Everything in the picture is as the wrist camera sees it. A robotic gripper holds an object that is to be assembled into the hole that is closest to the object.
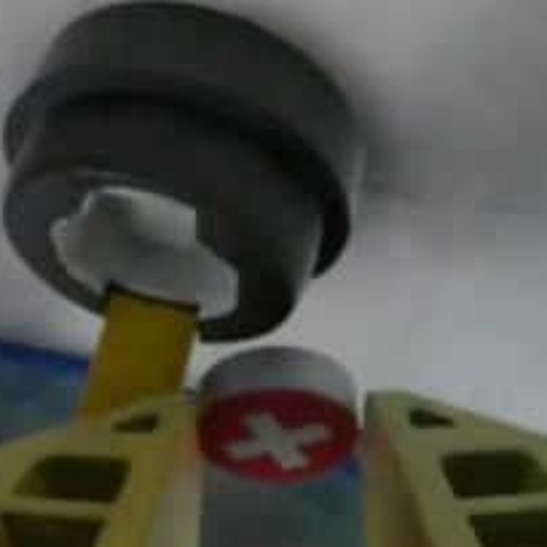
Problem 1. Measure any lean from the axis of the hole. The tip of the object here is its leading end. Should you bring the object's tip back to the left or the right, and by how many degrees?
The right, 9°

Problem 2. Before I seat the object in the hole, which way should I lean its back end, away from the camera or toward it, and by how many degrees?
Away from the camera, by 17 degrees.

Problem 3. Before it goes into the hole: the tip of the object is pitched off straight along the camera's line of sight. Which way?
Away from the lens

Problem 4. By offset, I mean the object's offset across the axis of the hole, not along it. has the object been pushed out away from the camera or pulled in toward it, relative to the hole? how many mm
pushed out away from the camera, 10 mm

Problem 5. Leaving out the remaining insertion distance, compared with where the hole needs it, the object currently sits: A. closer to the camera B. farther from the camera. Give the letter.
B

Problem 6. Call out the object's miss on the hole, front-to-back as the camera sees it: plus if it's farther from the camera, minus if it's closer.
+10 mm

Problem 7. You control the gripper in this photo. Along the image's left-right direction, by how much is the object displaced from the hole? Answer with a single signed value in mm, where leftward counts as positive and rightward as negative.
-22 mm

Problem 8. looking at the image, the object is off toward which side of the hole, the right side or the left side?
the right side

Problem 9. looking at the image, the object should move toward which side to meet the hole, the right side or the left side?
the left side
